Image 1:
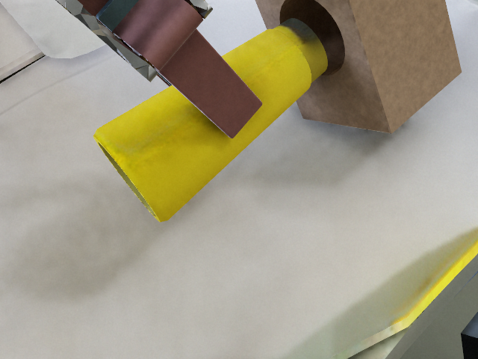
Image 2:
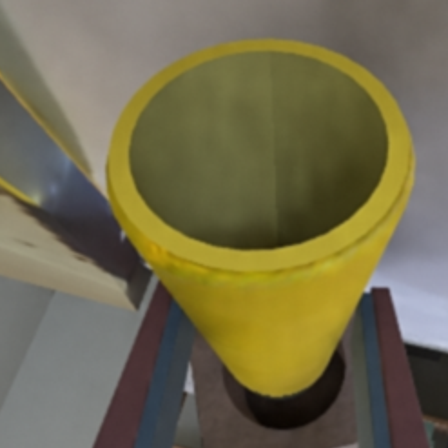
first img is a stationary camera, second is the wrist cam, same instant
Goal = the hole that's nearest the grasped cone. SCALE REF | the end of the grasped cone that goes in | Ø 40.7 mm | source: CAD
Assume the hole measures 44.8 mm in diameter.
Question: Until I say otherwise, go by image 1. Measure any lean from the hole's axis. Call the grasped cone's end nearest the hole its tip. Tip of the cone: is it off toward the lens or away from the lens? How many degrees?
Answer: Toward the lens, 9°
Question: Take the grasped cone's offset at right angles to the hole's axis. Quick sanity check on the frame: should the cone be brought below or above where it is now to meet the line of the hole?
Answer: Above
